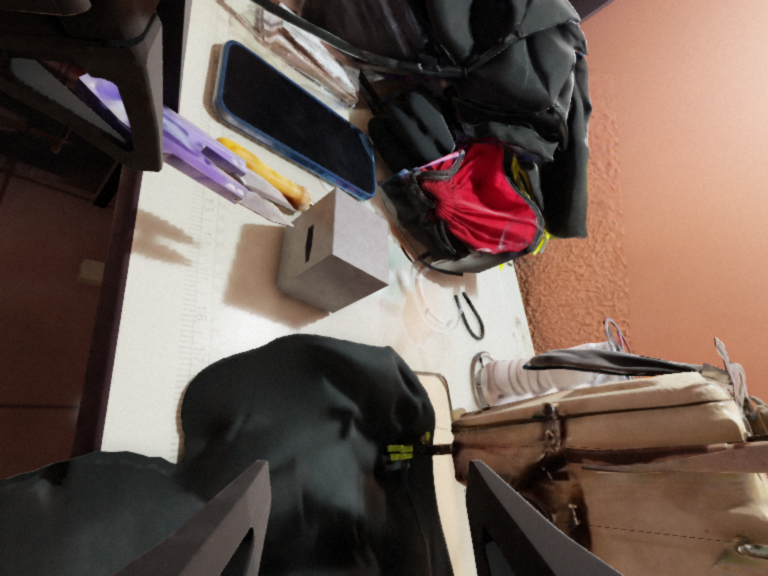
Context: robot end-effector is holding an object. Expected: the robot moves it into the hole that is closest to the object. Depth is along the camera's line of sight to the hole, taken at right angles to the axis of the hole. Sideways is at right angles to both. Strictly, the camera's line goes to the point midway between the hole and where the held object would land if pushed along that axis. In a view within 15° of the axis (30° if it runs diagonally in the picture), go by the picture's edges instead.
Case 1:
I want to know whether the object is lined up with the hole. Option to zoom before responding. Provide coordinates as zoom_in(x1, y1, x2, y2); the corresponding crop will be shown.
zoom_in(50, 70, 360, 380)
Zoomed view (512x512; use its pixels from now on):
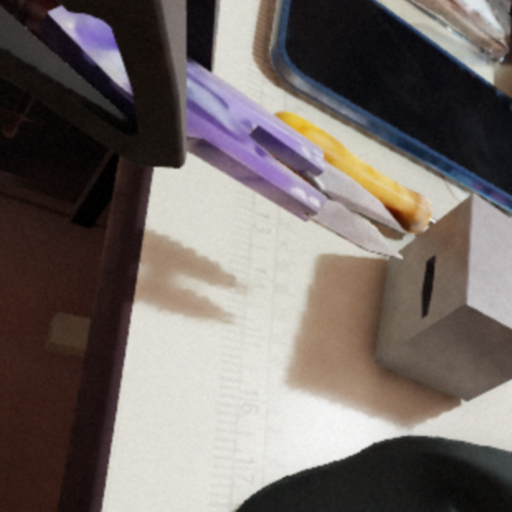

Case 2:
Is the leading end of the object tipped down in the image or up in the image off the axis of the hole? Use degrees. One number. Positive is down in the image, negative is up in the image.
3

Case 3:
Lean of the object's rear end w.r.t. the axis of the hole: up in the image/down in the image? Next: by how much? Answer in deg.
3 deg up

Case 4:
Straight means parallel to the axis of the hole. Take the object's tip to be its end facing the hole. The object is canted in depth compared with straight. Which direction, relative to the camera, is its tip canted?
Away from the camera

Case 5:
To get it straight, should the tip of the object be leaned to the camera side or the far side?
Lean it 3° to the camera side.

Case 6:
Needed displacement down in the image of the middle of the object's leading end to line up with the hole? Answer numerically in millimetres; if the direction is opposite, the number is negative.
9.1

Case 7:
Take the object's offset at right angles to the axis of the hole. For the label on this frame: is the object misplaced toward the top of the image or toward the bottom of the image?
Top

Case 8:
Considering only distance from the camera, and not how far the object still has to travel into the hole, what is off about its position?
It is too close to the camera

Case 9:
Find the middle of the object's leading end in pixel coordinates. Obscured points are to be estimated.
(404, 247)

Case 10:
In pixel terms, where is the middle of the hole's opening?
(427, 286)

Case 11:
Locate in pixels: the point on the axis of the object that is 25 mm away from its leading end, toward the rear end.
(348, 210)

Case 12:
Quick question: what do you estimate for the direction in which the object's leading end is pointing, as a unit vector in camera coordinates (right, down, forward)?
[0.63, 0.40, 0.67]

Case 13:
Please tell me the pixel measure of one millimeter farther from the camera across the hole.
1.1

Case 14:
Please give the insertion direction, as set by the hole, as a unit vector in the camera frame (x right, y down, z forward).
[0.68, 0.36, 0.63]

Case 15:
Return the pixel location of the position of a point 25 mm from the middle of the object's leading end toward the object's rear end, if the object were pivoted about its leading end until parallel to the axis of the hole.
(345, 213)

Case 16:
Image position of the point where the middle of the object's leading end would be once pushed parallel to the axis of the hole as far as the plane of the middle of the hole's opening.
(451, 274)

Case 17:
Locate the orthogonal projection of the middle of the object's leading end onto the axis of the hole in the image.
(380, 261)
